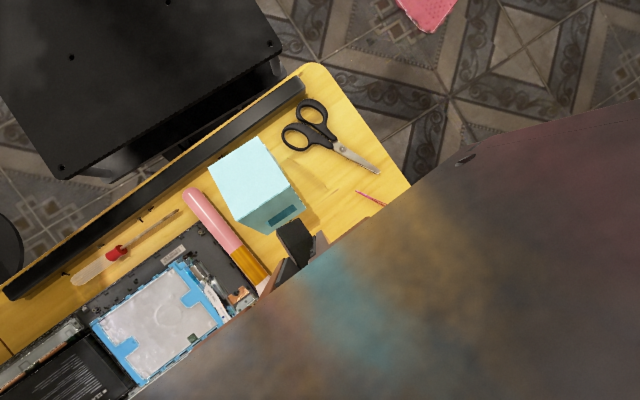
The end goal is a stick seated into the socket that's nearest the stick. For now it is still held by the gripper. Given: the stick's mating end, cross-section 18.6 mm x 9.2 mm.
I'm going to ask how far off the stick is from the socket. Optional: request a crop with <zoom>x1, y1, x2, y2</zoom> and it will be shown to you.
<zoom>230, 160, 330, 260</zoom>
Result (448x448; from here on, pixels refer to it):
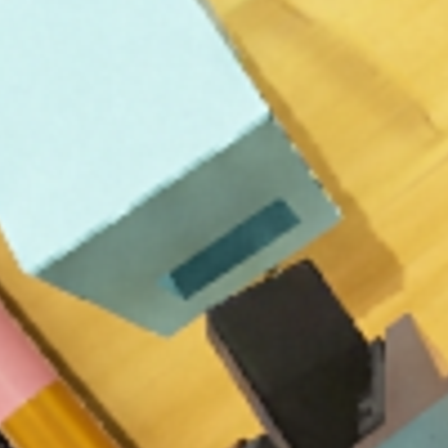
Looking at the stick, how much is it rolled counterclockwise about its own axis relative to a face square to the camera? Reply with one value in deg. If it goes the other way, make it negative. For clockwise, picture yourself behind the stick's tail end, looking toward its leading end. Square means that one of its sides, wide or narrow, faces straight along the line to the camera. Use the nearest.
-14
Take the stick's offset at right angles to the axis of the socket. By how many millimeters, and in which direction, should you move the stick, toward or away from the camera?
6 mm away from the camera
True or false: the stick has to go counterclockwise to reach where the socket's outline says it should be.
True.
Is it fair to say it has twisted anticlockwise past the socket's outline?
No
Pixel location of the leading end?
[255, 293]
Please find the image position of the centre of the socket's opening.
[231, 250]
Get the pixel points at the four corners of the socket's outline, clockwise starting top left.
[153, 282], [280, 196], [301, 221], [185, 301]
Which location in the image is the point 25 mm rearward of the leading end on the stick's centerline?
[344, 431]
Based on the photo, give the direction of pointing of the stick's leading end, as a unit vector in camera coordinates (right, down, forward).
[-0.56, -0.76, 0.34]
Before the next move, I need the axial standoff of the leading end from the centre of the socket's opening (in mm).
11 mm
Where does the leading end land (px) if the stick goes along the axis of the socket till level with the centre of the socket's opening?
[222, 239]
